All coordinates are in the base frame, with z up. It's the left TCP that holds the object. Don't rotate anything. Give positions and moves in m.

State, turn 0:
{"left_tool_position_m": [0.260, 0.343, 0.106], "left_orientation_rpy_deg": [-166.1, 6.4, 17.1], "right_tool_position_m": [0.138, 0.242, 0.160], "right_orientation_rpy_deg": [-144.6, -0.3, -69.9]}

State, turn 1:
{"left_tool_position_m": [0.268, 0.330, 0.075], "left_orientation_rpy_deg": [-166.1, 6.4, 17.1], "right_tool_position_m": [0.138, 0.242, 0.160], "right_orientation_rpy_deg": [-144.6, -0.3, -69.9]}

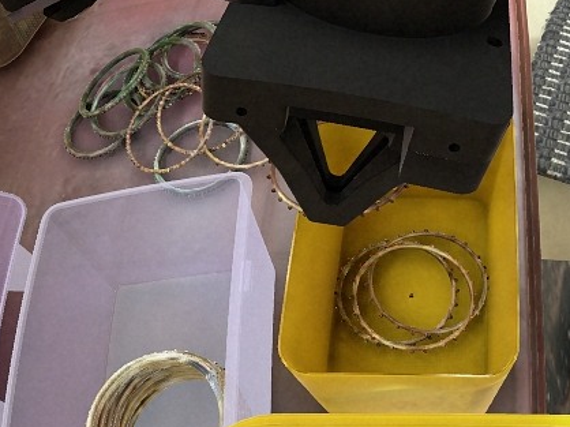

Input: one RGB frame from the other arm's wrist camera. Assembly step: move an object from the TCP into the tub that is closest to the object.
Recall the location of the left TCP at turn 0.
[0.260, 0.343, 0.106]
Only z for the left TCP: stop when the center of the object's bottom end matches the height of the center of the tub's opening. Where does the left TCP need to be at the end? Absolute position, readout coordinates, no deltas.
[0.268, 0.330, 0.071]
